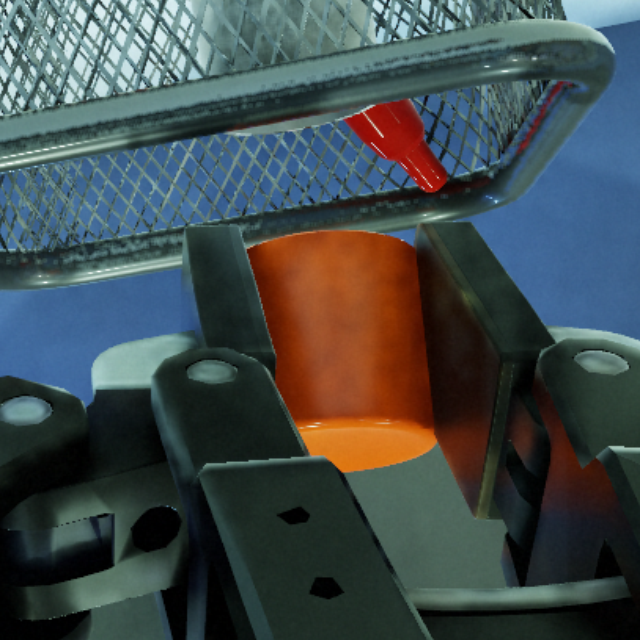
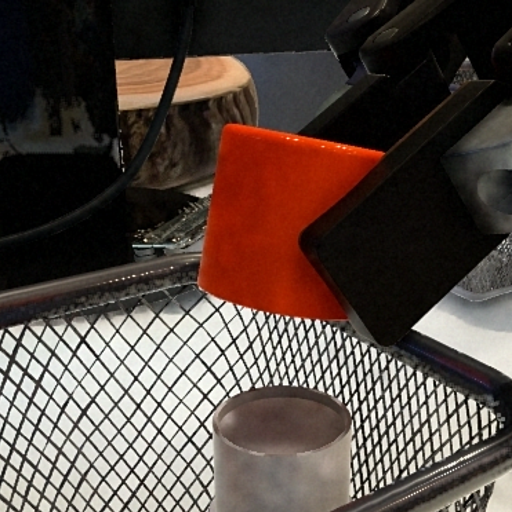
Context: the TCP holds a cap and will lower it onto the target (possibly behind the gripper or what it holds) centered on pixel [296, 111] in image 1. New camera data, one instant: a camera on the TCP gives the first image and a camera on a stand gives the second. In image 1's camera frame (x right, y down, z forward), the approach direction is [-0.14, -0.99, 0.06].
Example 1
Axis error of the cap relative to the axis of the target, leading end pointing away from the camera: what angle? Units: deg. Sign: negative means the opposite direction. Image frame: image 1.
15

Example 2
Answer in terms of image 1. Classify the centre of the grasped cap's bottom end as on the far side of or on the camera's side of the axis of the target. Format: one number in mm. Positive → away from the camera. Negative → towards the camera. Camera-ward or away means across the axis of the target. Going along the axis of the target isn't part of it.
-0.3

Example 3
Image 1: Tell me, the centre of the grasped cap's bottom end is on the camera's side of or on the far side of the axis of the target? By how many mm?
0.3 mm to the camera's side
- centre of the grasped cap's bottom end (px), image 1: (317, 270)
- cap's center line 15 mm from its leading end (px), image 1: (326, 376)
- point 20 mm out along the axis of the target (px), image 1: (318, 256)
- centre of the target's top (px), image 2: (282, 418)
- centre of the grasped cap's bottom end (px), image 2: (282, 297)
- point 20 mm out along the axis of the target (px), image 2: (282, 310)
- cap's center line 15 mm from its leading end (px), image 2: (298, 204)
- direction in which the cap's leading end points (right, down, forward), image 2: [-0.18, 0.96, 0.21]
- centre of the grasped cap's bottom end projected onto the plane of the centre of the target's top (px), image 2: (281, 416)
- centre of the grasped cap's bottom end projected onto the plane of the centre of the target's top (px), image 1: (292, 111)
